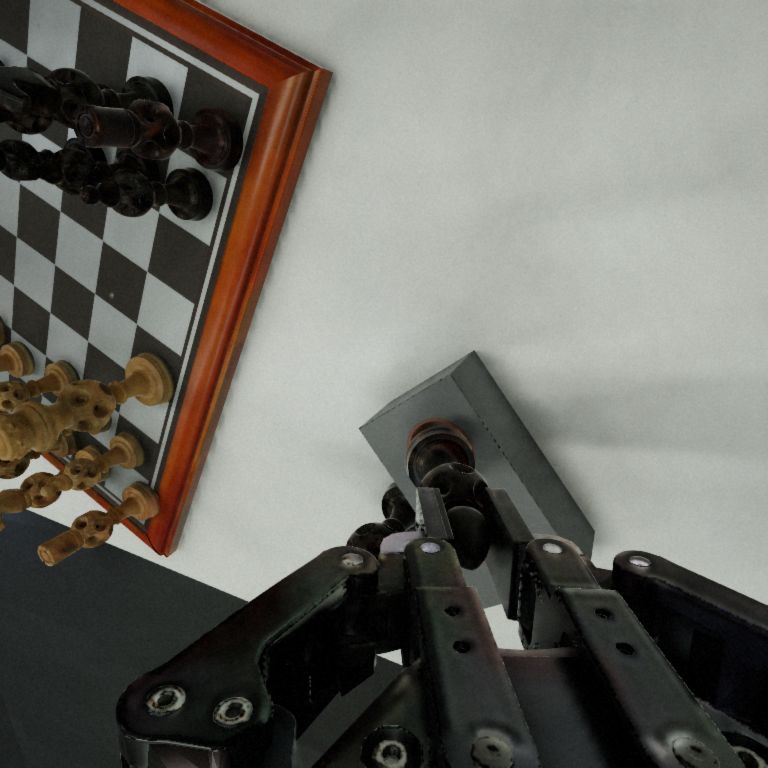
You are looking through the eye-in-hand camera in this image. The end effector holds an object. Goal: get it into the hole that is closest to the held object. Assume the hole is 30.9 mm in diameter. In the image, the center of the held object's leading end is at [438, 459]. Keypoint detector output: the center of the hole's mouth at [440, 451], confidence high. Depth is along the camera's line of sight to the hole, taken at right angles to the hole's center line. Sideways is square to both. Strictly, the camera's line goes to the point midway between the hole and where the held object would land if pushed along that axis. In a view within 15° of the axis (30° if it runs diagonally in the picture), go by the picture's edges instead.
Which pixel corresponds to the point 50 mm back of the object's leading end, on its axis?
[457, 505]
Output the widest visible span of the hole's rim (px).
66 px
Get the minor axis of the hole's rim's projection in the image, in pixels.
54 px
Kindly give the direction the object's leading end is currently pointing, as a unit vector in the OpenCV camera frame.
[-0.02, -0.17, 0.99]
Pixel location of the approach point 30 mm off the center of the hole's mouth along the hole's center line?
[417, 481]
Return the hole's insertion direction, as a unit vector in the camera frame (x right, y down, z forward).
[0.42, -0.32, 0.85]
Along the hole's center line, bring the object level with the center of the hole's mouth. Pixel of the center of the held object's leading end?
[451, 442]
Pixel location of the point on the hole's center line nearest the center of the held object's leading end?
[426, 468]
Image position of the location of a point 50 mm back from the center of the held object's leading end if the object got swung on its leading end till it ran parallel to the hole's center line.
[392, 521]
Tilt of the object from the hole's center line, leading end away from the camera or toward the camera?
away
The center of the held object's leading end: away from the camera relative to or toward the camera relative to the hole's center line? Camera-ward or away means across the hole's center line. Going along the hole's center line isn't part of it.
toward
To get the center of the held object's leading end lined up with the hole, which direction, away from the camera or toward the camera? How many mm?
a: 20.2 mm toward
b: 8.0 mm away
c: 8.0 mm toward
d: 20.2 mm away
b
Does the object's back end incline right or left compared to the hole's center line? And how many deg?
right, 16°
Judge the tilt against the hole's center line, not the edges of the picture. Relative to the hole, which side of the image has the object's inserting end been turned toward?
Left
